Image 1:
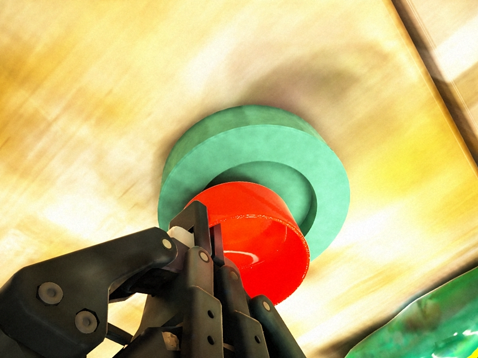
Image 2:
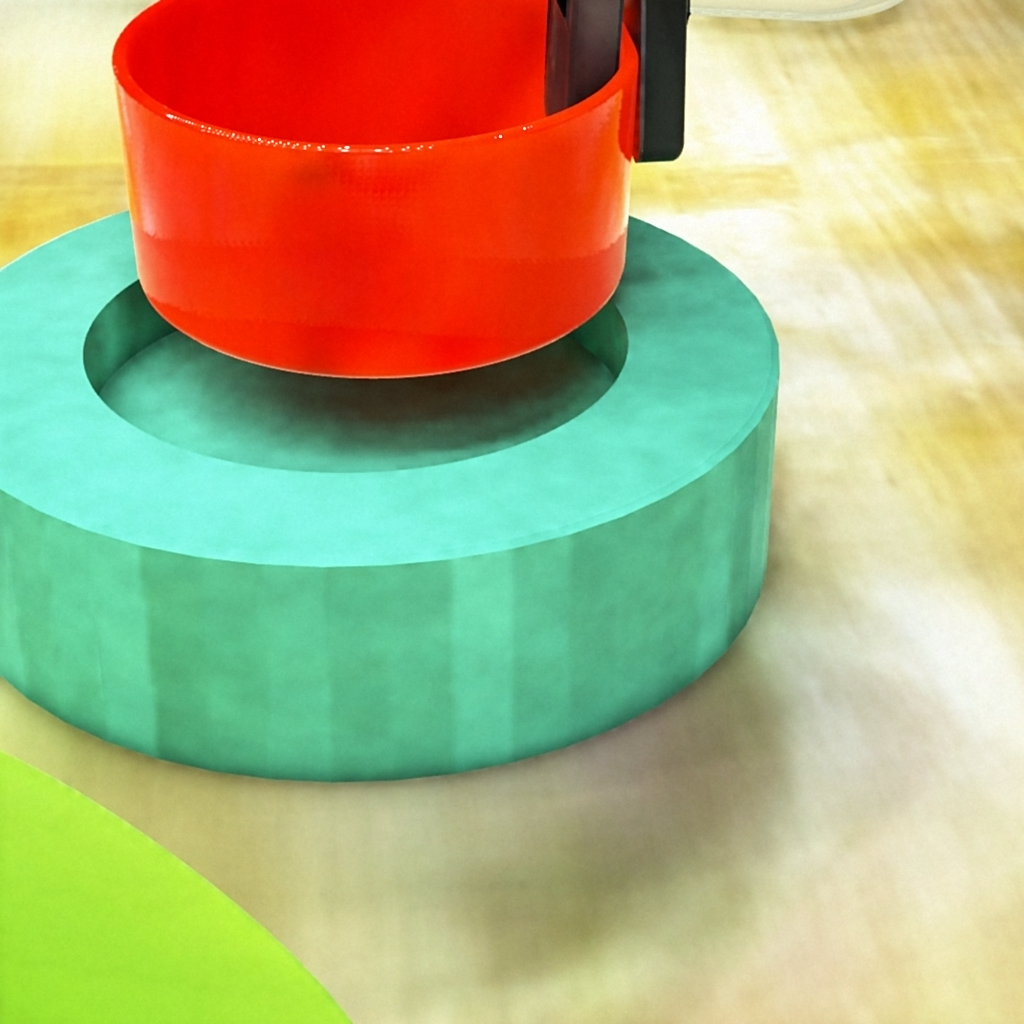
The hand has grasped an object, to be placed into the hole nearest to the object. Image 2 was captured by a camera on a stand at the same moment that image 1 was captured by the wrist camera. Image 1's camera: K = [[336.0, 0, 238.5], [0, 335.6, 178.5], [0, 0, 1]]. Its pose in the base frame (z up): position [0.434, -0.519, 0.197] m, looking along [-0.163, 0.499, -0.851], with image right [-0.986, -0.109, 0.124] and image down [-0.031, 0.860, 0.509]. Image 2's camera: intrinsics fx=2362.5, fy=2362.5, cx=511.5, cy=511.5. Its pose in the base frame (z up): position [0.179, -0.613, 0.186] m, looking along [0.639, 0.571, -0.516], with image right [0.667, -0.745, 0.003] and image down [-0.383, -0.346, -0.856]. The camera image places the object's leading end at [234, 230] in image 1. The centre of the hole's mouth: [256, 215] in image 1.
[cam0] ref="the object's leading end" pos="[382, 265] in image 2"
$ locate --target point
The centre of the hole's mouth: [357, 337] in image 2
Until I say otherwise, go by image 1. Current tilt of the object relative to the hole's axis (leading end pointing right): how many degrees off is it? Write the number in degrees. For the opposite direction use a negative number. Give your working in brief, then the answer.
Leading end at [234, 230]
30 mm back along its center line: [241, 264]
If it were straight, that would be at [240, 265]
The difference has a component of 1.3 px right
At about 1.86 px/mm, that's 1.3 / 1.86 = 0.7 mm
Its back end leans asin(0.7 / 30) = 1° that way, so its leading end points left
=> -1
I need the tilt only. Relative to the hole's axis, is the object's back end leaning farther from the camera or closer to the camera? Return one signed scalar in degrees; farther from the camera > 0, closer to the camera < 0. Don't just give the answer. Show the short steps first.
If it were straight, the object would be seen about 40° from end-on
It's seen about 39° from end-on
Its back end leans 40 - 39 = 1° closer to the camera, so its leading end points farther from the camera
=> -1
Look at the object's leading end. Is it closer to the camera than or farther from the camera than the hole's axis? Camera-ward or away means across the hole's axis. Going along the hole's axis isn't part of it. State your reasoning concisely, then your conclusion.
Image 1: leading end at [234, 230], hole at [256, 215]
Image 2: leading end at [382, 265], hole at [357, 337]
Let g be the gap along the axis, d the offset away from image 1's camera, and s the offset to the right in image 1
s ≈ -15.4 mm
In image 1 it looks 4.7 mm out along the axis: 0.62 g + 0.78 d + 0.05 s = 4.7
In image 2 it looks 10.3 mm out along the axis: 0.89 g + 0.22 d - 0.39 s = 10.3
Solving: g = 3.8 mm, d = 4.0 mm
=> farther
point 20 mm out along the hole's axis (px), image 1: [262, 237]
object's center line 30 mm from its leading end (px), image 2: [376, 73]
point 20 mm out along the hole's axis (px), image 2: [352, 207]
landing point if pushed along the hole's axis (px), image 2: [383, 289]
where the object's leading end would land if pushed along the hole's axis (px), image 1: [233, 226]
